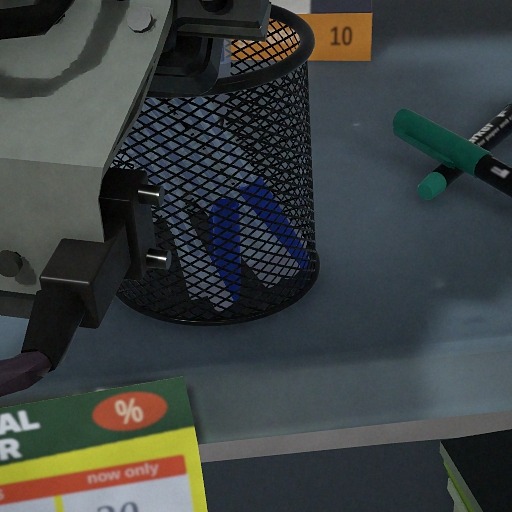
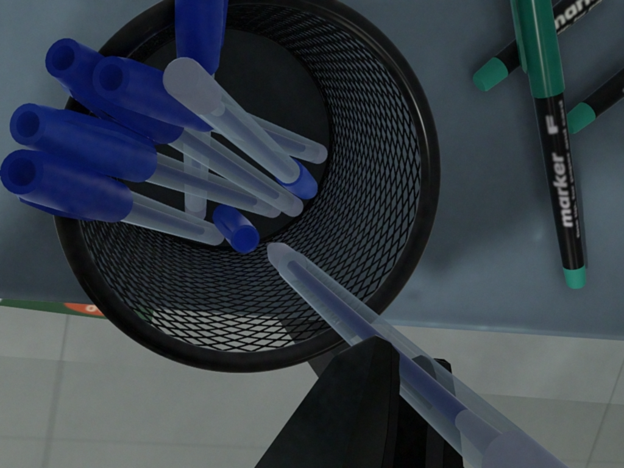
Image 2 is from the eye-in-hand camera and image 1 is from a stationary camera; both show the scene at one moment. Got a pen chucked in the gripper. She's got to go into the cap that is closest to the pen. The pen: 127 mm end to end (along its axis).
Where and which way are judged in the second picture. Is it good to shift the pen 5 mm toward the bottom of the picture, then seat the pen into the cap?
Yes. It's already straight, so go ahead.
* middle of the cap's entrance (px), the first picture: (225, 204)
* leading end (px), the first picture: (221, 129)
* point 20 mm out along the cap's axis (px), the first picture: (223, 152)
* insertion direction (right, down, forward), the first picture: [0.02, 0.86, 0.51]
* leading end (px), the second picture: (267, 243)
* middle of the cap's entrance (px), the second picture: (245, 239)
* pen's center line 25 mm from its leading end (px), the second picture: (292, 266)
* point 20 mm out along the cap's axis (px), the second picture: (258, 256)
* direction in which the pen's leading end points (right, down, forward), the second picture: [-0.31, -0.21, 0.93]
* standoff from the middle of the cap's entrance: 26 mm
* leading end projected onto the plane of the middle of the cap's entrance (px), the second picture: (248, 222)
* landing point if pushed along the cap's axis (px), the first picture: (224, 196)
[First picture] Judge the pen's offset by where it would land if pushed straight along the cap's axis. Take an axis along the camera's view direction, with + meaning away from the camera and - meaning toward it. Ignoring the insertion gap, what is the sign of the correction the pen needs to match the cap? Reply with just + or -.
-
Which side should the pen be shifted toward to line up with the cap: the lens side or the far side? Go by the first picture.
the lens side
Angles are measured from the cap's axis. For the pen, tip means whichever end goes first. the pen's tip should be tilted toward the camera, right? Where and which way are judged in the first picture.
no
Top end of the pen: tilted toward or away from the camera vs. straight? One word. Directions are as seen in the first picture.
away
